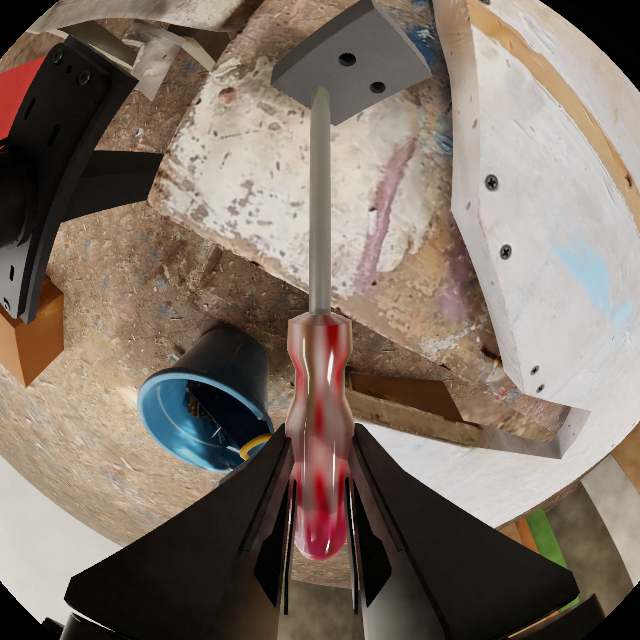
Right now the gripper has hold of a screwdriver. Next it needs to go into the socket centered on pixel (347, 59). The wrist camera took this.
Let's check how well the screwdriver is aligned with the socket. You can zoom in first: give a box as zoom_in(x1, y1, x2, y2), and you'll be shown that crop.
zoom_in(220, 0, 390, 170)
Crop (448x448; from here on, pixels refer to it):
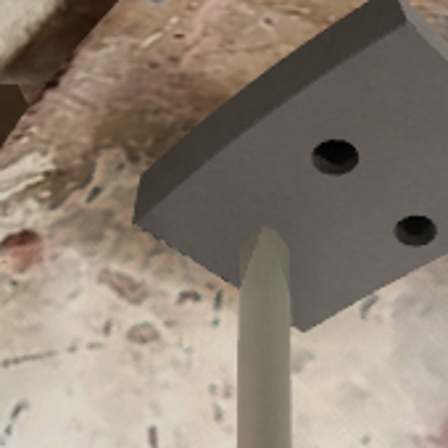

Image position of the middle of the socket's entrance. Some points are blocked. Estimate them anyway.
(335, 157)

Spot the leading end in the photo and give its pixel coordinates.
(264, 229)

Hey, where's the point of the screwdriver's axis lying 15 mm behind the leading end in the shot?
(264, 325)

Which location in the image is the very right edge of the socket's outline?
(359, 157)

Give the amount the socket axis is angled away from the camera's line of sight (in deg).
32

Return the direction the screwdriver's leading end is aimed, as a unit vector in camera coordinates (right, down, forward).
[0.00, -0.99, -0.14]

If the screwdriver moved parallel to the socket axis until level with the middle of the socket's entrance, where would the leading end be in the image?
(263, 151)

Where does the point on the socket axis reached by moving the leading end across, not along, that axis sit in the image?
(345, 236)

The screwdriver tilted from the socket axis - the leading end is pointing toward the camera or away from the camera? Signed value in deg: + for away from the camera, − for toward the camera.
-14

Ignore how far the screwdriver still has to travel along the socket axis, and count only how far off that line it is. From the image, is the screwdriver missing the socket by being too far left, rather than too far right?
Yes

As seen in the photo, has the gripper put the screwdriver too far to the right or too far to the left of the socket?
It has put it too far to the left.

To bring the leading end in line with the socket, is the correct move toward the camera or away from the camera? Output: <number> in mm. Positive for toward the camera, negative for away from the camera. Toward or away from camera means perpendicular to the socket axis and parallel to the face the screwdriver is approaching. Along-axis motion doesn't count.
-1.8

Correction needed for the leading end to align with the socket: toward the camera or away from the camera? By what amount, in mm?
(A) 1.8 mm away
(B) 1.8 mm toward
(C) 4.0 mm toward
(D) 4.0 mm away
A
